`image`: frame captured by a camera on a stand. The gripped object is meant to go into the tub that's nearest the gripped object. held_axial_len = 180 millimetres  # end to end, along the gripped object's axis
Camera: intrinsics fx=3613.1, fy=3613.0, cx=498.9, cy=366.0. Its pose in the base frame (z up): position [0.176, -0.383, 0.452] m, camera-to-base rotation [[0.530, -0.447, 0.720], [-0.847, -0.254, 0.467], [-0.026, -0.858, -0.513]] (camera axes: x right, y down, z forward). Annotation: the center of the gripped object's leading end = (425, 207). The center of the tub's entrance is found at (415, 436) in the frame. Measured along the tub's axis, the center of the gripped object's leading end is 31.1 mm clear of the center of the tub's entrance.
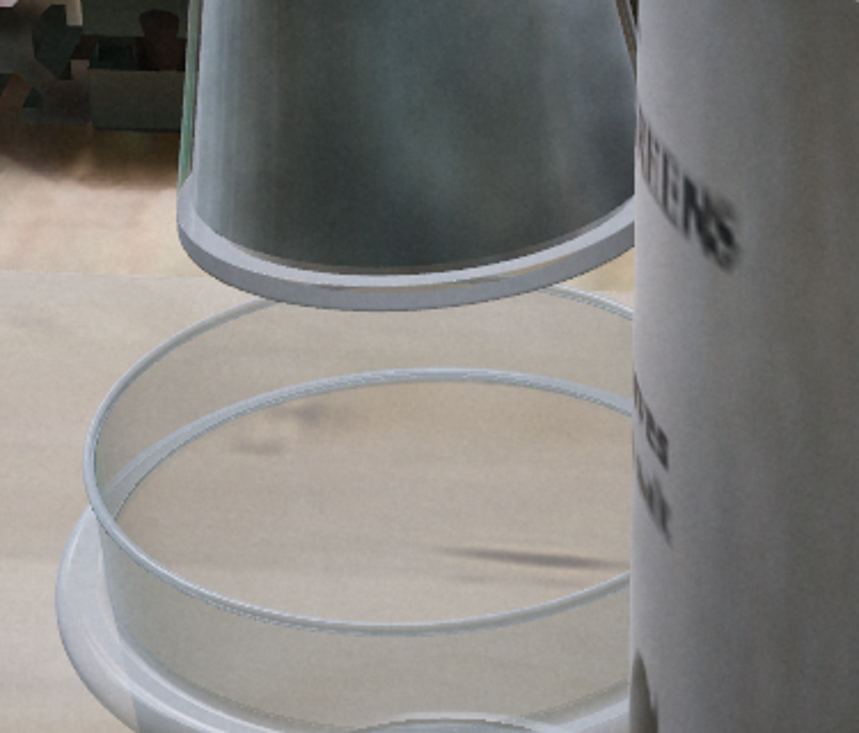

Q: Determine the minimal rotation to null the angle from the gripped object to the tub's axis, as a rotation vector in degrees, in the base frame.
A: [5, -2, 0]
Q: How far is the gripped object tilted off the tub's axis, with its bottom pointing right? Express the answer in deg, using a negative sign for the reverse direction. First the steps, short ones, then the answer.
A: Bottom at (425, 207)
20 mm back along its center line: (411, 58)
If it were straight, that would be at (419, 63)
The difference has a component of 8.2 px left
At about 8.17 px/mm, that's 8.2 / 8.17 = 1.0 mm
Its top leans asin(1.0 / 20) = 3° that way, so its bottom points right
Final answer: 3
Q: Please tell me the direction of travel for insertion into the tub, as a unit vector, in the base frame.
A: [0.00, 0.00, -1.00]
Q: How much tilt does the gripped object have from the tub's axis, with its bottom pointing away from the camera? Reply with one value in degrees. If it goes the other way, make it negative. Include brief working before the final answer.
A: If it were straight, the gripped object would be seen about 62° from end-on
It's seen about 67° from end-on
Its top leans 67 - 62 = 5° away from the camera, so its bottom points towards the camera
Final answer: -5
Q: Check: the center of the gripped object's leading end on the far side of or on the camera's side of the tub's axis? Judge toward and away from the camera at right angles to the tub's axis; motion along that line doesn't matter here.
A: Far side
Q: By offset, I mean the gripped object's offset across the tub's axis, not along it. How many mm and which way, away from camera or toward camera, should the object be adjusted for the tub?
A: 4.0 mm toward the camera.
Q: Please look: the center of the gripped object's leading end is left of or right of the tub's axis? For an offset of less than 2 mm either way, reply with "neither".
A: Right
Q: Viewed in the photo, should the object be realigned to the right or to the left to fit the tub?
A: Left
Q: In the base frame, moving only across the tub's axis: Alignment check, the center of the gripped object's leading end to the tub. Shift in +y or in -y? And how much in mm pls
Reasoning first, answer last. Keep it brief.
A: Move right ≈ -2.4 mm, along [0.56, -0.83, 0.00]
Move away from the camera ≈ -4.0 mm, along [0.83, 0.56, 0.00]
y: -2.4 × -0.83 + -4.0 × 0.56 = -0.2 mm
Final answer: -y, 0.2 mm
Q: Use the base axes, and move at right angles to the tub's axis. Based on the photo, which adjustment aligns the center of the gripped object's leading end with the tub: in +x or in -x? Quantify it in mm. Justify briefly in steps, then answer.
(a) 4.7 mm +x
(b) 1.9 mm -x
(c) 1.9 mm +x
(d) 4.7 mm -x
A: Move right ≈ -2.4 mm, along [0.56, -0.83, 0.00]
Move away from the camera ≈ -4.0 mm, along [0.83, 0.56, 0.00]
x: -2.4 × 0.56 + -4.0 × 0.83 = -4.7 mm
Final answer: d
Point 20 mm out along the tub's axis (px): (410, 301)
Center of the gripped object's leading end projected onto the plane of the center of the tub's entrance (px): (434, 418)
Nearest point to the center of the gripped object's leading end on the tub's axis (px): (406, 223)
